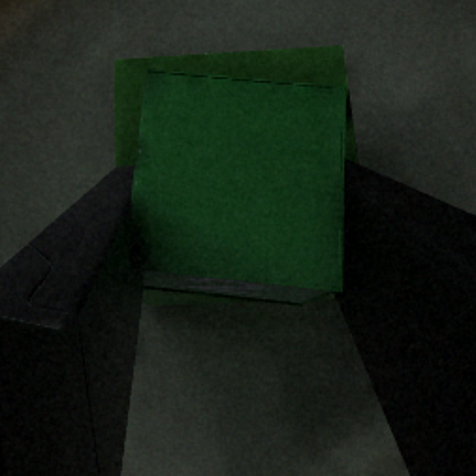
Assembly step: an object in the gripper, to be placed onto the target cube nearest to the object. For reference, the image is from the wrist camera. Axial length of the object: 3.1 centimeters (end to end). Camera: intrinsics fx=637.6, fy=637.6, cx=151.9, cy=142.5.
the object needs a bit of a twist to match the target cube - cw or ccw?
ccw

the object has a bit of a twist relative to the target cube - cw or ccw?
cw
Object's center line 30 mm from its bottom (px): (239, 174)
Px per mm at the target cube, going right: 4.9

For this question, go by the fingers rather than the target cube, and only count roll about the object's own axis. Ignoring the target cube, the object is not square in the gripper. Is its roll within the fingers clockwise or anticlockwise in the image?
Clockwise

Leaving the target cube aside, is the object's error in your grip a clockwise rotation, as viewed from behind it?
Yes
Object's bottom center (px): (223, 215)
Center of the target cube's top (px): (234, 160)
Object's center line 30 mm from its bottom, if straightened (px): (225, 172)
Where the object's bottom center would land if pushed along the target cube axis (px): (223, 219)

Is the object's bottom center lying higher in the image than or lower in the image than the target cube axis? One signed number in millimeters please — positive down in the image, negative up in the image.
+12.2

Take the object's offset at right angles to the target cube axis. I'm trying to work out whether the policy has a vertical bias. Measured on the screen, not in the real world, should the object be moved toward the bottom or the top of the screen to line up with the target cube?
Top
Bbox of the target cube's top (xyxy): [114, 43, 375, 287]
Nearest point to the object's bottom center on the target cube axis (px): (234, 154)

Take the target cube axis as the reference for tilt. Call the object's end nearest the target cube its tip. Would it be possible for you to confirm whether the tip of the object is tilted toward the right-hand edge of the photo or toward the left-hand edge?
It is tilted toward the left-hand edge.

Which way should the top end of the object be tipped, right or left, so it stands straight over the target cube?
It should be tipped left.

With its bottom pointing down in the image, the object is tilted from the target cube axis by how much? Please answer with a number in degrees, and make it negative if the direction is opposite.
-1
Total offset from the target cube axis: 12.5 mm
